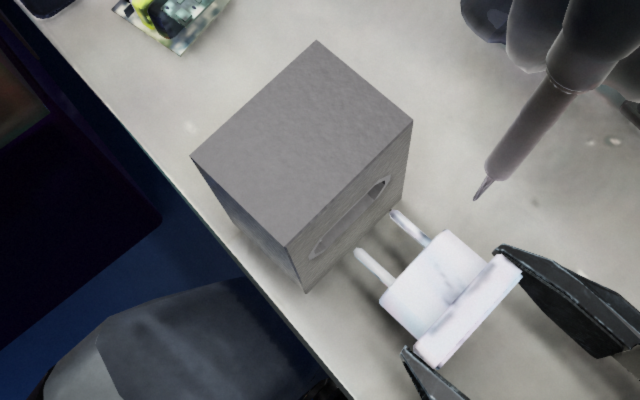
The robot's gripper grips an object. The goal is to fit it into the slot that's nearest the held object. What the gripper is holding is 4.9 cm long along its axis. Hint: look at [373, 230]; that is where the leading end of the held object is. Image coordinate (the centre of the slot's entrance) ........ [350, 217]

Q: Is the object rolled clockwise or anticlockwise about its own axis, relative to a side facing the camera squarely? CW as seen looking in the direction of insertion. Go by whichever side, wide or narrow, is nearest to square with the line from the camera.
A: clockwise
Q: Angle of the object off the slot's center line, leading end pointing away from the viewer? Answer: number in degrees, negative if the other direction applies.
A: -0.2
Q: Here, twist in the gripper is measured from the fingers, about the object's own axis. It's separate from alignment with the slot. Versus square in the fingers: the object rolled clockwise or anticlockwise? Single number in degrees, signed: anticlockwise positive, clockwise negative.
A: 7.9
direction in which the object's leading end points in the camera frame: [-0.71, -0.65, 0.27]
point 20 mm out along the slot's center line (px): [391, 254]
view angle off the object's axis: 79.6°
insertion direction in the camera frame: [-0.71, -0.65, 0.27]
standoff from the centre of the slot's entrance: 9.4 mm
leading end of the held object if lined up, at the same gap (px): [369, 234]
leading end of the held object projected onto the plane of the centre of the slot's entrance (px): [354, 213]
